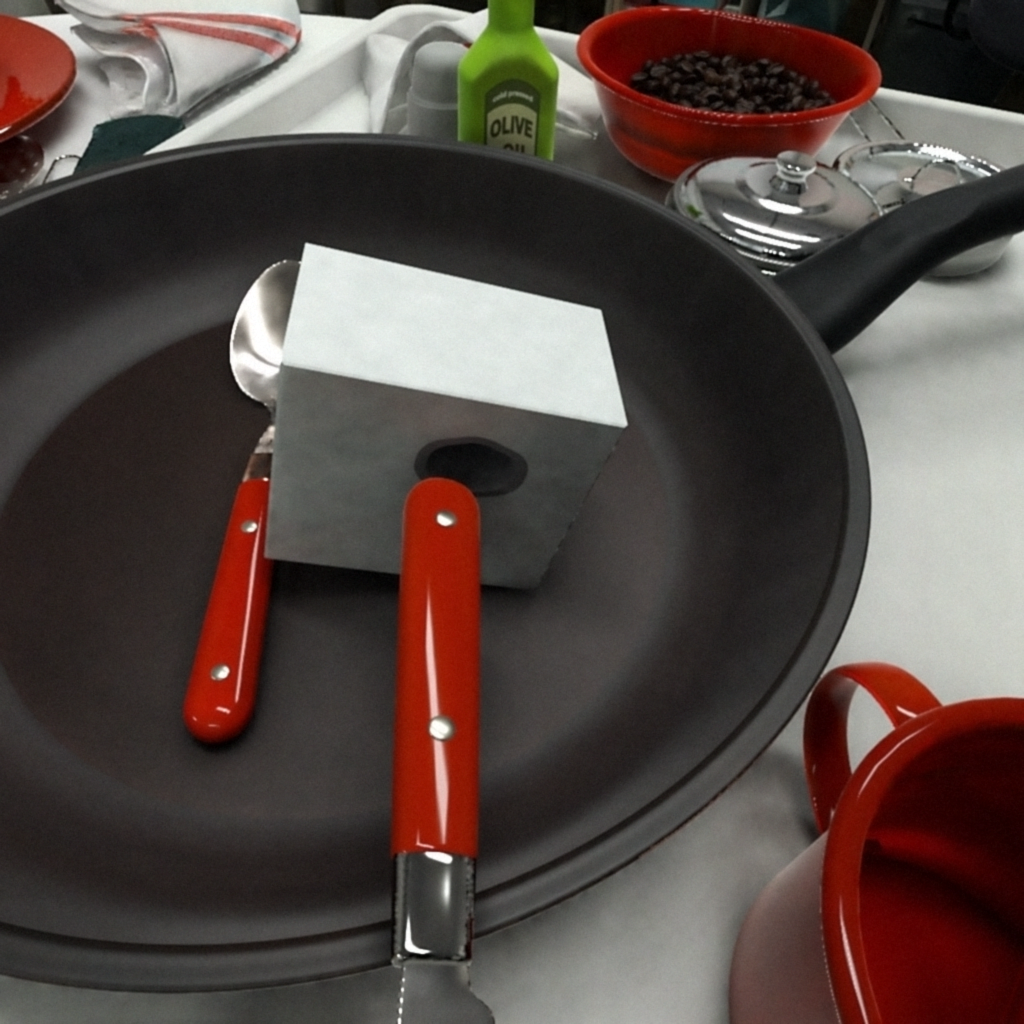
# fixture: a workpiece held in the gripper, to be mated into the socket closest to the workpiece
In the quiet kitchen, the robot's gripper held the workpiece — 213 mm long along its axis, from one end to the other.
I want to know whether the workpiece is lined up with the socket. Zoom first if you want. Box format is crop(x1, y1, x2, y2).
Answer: crop(240, 280, 650, 690)
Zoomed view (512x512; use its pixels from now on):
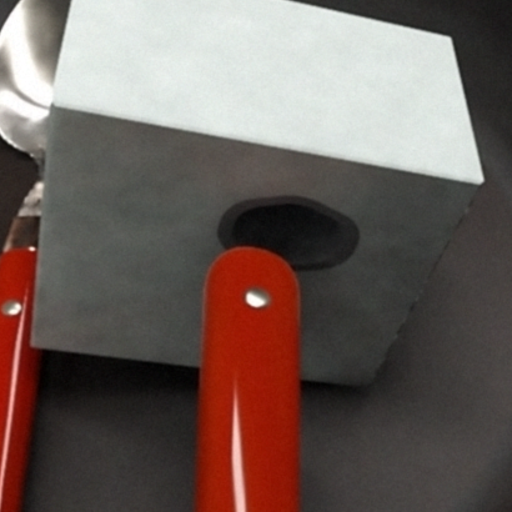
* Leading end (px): [252, 255]
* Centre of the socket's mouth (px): [289, 235]
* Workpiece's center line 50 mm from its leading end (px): [248, 476]
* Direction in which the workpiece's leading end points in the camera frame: [-0.05, -0.71, 0.70]
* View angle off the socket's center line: 47 degrees
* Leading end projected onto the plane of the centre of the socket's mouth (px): [252, 217]
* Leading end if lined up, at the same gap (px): [290, 273]
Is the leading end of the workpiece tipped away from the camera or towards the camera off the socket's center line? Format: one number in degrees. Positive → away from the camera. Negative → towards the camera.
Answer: 5
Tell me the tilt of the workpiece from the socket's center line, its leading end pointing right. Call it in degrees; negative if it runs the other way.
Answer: 1
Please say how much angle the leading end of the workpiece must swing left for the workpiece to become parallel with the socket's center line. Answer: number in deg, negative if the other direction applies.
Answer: 1
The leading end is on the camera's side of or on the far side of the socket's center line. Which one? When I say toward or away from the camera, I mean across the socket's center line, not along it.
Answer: Camera's side
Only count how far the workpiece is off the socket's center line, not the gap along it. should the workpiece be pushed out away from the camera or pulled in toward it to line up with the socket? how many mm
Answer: pushed out away from the camera, 5 mm
